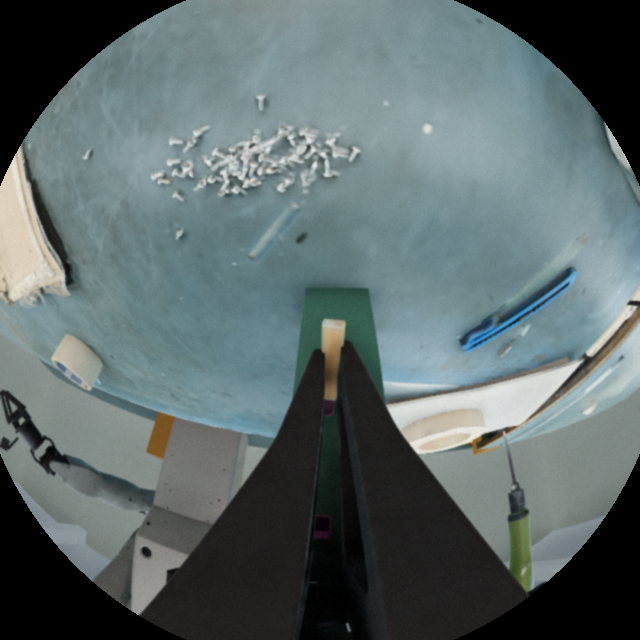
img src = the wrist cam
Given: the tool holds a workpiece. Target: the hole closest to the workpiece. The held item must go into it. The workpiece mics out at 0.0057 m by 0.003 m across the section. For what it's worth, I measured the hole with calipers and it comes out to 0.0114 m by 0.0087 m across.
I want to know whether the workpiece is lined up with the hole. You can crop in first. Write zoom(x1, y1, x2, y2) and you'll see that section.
zoom(260, 320, 360, 420)
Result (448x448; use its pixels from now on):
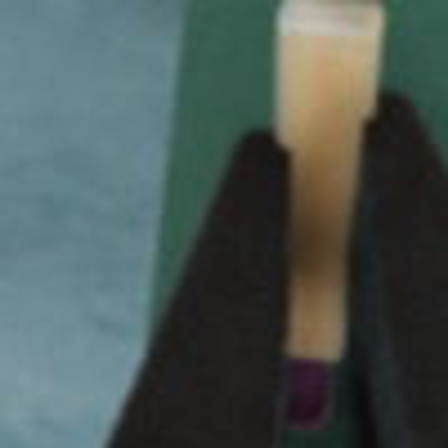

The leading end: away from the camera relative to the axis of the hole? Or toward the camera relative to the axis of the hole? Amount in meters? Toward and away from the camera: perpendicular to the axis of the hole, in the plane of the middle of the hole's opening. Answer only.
toward, 0.0005 m

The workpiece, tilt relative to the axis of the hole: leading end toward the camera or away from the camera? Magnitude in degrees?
away, 2.0°

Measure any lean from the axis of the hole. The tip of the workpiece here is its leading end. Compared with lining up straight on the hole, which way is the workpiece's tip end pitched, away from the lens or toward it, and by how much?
Away from the lens, 2.0°

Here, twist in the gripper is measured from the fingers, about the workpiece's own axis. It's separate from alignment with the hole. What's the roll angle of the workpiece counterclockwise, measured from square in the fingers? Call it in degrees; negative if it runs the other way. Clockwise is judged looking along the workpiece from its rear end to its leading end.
-6.3

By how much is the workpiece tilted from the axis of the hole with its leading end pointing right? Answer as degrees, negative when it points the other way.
-1.2

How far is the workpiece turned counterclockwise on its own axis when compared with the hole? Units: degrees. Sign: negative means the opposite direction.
-5.6

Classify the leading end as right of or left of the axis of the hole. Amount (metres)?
right, 0.0042 m

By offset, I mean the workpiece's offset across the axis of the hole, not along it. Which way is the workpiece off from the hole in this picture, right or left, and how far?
Right, 4.2 mm

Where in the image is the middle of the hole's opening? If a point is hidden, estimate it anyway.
(265, 380)

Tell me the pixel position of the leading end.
(310, 345)

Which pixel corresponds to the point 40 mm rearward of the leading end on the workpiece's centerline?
(329, 58)

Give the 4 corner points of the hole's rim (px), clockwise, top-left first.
(208, 338), (326, 341), (325, 423), (202, 420)

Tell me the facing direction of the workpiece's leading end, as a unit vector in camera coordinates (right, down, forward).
[0.00, 0.67, 0.74]

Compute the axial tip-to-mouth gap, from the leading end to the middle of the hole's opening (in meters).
0.0086 m

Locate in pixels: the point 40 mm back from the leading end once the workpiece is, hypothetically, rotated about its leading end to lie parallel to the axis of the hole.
(312, 40)

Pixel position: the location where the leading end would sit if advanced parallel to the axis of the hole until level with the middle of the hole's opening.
(309, 384)
